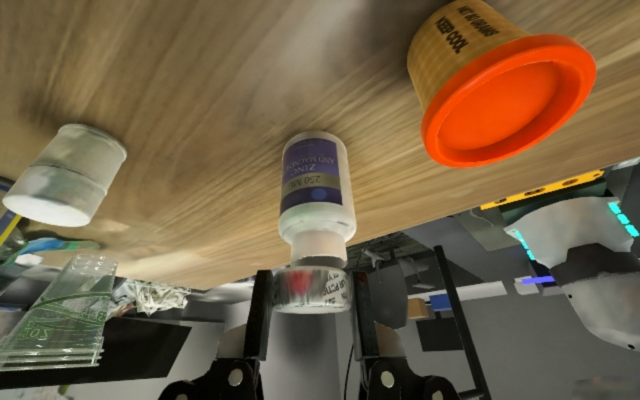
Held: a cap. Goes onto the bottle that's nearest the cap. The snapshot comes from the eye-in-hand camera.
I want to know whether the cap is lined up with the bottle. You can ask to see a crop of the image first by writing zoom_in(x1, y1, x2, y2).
zoom_in(250, 230, 370, 350)
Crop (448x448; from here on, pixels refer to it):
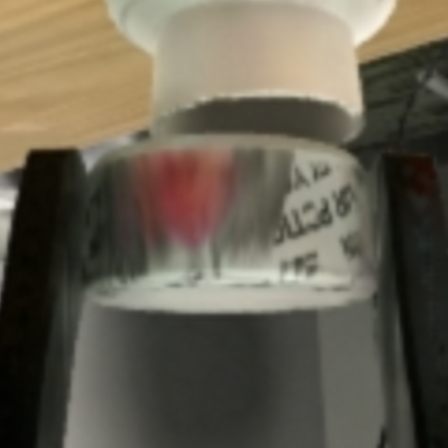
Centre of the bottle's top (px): [257, 131]
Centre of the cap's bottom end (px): [226, 163]
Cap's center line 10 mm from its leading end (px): [226, 238]
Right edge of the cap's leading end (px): [360, 161]
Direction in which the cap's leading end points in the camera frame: [-0.02, -0.87, 0.49]
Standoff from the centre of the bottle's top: 4.1 mm
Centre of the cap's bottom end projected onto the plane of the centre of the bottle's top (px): [225, 135]
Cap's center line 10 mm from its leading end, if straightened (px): [227, 237]

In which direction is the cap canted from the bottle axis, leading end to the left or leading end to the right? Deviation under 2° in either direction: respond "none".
none

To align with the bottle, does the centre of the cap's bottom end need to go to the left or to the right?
Right

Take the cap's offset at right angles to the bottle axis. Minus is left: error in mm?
-4.7 mm

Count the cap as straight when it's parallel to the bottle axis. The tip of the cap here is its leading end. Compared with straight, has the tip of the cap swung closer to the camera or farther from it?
closer
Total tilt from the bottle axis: 4°
